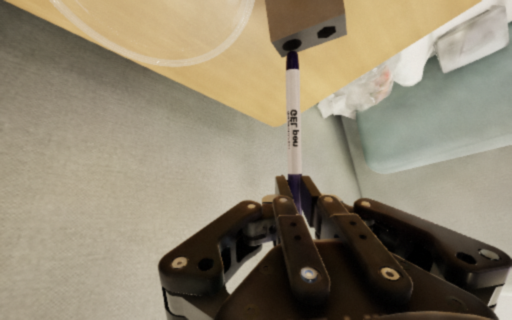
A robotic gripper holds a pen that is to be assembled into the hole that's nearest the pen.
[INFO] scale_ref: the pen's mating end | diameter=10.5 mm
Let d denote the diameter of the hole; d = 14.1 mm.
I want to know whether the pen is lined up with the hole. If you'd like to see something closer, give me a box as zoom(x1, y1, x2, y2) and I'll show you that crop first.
zoom(240, 0, 340, 100)
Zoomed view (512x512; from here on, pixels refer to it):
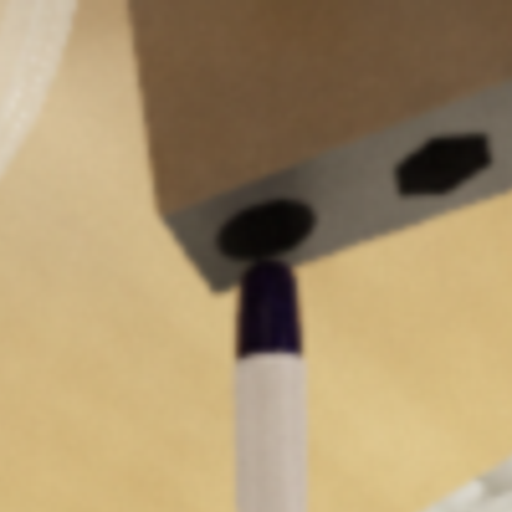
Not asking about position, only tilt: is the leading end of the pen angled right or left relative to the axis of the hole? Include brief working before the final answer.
Leading end at (267, 264)
30 mm back along its center line: (270, 473)
If it were straight, that would be at (296, 464)
The difference has a component of 27.3 px left
At about 7.11 px/mm, that's 27.3 / 7.11 = 3.8 mm
Its rear end leans asin(3.8 / 30) = 7° that way, so its leading end points right
Final answer: right
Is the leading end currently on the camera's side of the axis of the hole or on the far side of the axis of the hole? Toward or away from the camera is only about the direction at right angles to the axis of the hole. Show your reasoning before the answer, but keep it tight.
Leading end at (267, 264), hole at (265, 231)
Gap along the axis ≈ 2.4 mm
Pushed straight in, it lands at (264, 248)
Its miss has a component of 16.4 px away from the camera
Scale that way ≈ 3.82 px/mm
Offset = 16.4 / 3.82 = 4.3 mm
Final answer: far side
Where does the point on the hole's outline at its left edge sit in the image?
(216, 244)
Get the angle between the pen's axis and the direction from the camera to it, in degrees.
67
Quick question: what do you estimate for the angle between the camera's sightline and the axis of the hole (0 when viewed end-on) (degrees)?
60
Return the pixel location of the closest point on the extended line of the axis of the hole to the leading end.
(268, 247)
